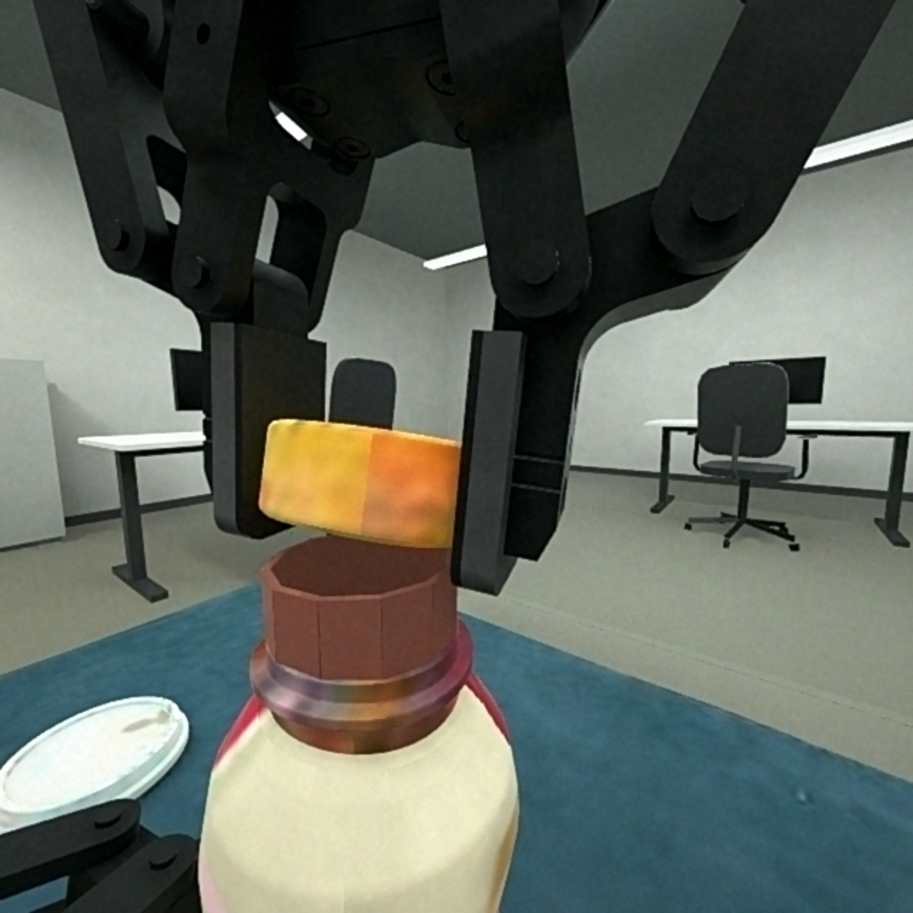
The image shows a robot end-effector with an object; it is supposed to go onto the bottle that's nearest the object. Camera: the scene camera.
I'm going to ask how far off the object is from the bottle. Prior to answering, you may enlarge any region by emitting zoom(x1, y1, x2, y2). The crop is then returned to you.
zoom(220, 340, 590, 710)
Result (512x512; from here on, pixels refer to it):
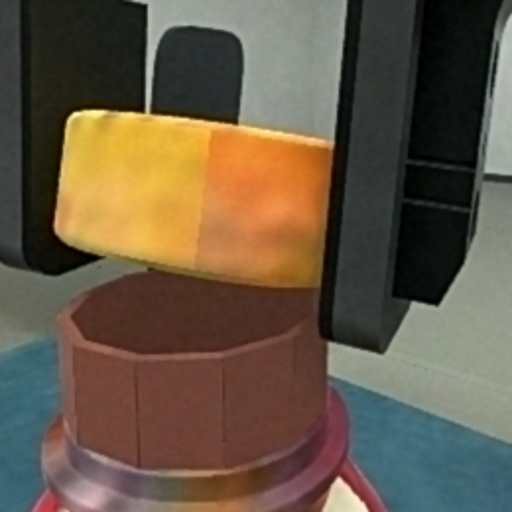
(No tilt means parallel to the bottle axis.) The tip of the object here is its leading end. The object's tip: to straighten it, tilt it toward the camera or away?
Away, by 5°.
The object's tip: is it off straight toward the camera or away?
Toward, by 5°.
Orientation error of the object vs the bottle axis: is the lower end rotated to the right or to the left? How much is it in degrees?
9 degrees left
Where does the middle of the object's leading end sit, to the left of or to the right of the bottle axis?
right
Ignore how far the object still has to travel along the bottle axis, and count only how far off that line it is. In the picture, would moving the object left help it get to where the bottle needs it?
Yes
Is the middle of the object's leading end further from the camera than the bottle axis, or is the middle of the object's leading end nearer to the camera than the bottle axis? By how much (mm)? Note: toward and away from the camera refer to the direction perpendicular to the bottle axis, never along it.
2 mm further
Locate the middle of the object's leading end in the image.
(215, 255)
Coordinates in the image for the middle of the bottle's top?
(199, 300)
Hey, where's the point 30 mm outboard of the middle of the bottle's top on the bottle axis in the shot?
(190, 63)
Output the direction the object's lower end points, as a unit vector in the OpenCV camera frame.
[-0.13, 0.99, 0.00]
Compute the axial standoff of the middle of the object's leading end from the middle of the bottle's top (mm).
5
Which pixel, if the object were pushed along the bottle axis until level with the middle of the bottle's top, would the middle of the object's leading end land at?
(216, 293)
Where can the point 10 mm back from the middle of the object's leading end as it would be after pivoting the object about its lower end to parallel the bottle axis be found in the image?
(212, 180)
